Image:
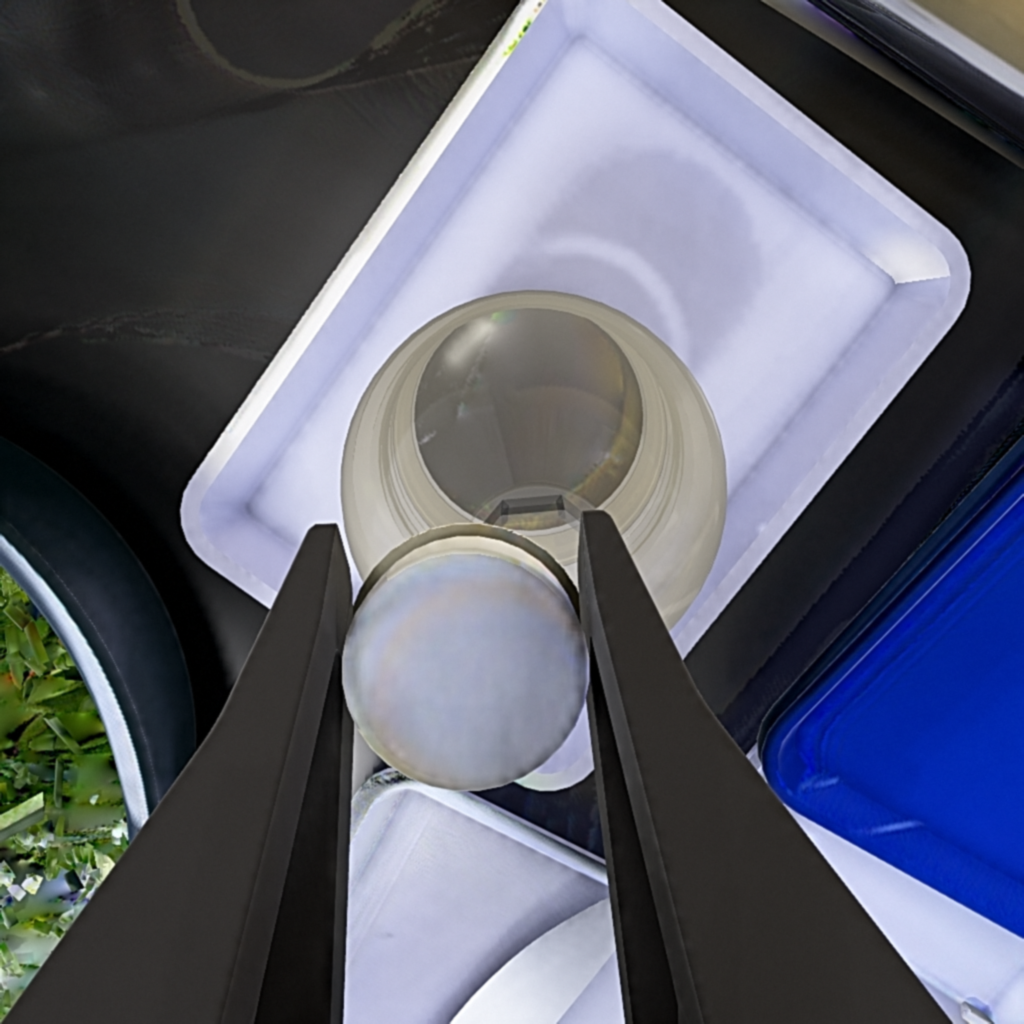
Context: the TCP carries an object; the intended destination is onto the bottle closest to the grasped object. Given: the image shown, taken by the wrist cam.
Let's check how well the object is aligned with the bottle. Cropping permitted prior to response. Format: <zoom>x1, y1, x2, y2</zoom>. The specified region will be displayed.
<zoom>260, 360, 690, 790</zoom>
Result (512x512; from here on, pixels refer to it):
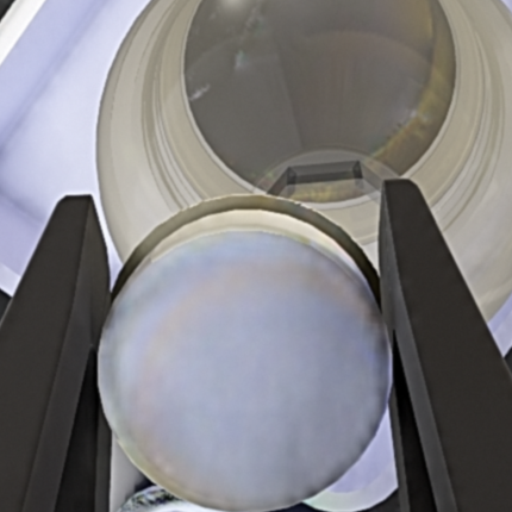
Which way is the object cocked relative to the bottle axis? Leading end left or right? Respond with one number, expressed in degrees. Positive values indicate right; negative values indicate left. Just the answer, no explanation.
-2
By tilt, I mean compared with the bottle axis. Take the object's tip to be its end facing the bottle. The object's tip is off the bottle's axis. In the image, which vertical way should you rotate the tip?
Up
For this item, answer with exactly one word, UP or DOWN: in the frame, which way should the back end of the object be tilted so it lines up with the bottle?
DOWN
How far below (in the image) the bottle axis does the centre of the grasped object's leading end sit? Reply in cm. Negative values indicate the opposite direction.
0.2
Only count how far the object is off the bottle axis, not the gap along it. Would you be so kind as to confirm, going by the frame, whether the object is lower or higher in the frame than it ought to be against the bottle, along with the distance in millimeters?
Lower, 2 mm
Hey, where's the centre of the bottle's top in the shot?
(332, 271)
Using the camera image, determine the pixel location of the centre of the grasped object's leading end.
(248, 337)
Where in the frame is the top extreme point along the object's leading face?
(248, 193)
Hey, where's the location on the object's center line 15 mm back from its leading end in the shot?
(245, 366)
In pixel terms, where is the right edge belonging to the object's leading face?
(392, 336)
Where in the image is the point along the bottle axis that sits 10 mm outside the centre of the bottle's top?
(333, 292)
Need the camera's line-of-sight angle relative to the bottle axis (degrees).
15 degrees
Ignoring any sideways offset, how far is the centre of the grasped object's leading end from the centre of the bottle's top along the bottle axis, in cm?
Hard to tell from nearly end-on: probably 0.7 to 2.4 cm. A side view would settle it.
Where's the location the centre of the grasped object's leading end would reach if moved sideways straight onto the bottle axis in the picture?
(335, 318)
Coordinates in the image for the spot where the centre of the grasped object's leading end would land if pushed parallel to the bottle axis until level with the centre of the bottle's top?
(257, 287)
